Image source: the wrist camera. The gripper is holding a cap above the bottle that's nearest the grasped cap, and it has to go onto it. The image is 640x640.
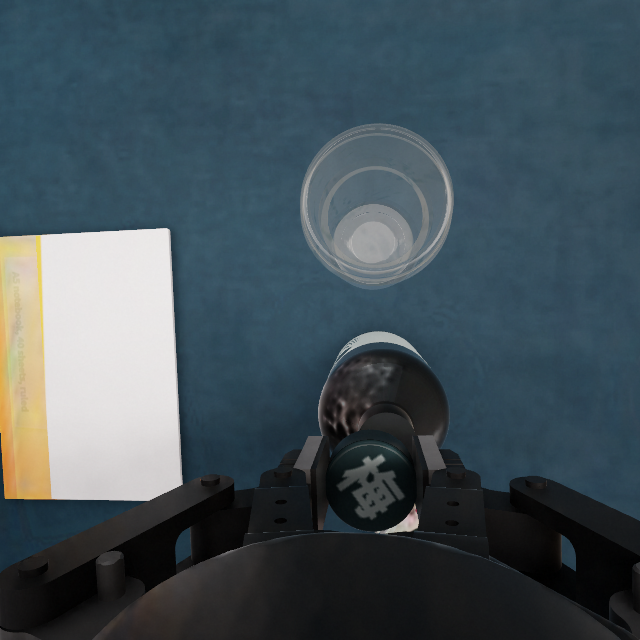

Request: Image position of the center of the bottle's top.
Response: (386, 441)

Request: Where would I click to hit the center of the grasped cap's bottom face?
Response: (371, 471)

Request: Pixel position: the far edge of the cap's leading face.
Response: (374, 514)

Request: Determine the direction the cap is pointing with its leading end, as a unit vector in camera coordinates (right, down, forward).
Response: [0.10, -0.03, 0.99]

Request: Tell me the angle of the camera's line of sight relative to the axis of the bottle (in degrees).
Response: 15.6

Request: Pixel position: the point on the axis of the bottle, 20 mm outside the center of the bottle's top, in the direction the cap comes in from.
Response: (388, 456)

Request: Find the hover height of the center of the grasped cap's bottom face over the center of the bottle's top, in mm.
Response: 33

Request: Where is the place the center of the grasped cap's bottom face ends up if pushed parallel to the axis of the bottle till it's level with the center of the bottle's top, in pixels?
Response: (370, 445)

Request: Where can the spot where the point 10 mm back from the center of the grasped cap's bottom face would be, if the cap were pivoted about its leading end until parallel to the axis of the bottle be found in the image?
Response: (371, 482)

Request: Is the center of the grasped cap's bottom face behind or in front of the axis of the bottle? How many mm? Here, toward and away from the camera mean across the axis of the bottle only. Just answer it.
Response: 1 mm behind

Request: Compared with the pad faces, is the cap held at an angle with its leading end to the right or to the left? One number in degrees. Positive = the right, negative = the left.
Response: -0.1
